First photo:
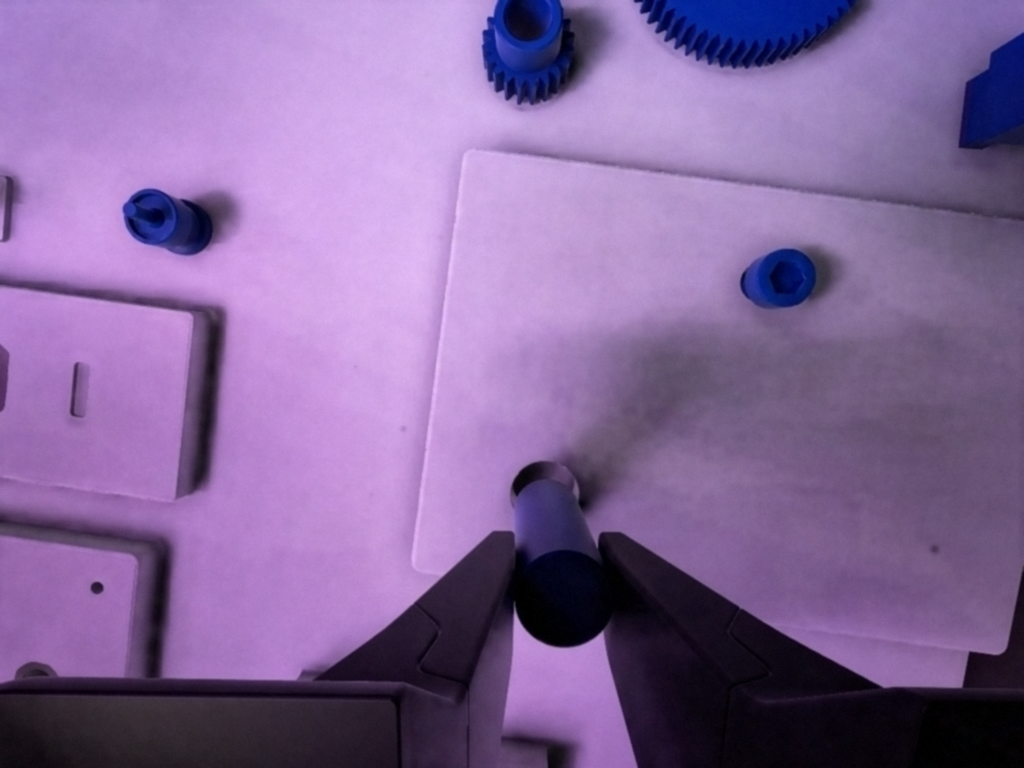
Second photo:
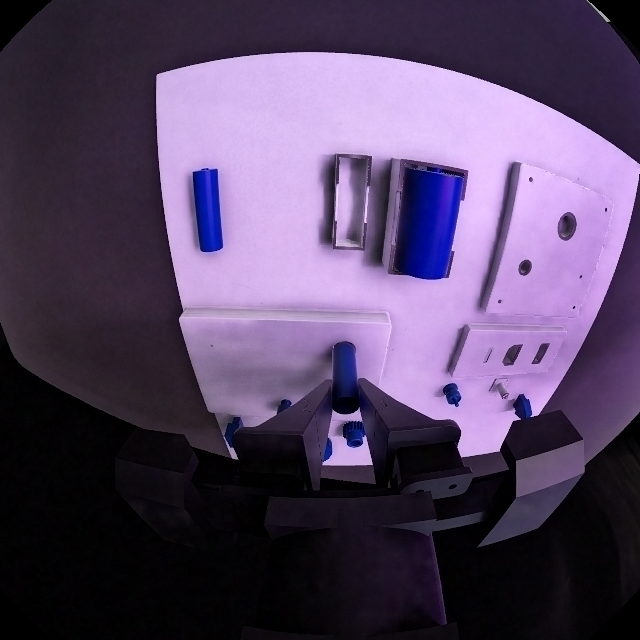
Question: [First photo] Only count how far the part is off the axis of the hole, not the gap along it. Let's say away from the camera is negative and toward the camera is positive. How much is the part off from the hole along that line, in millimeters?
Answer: -3 mm
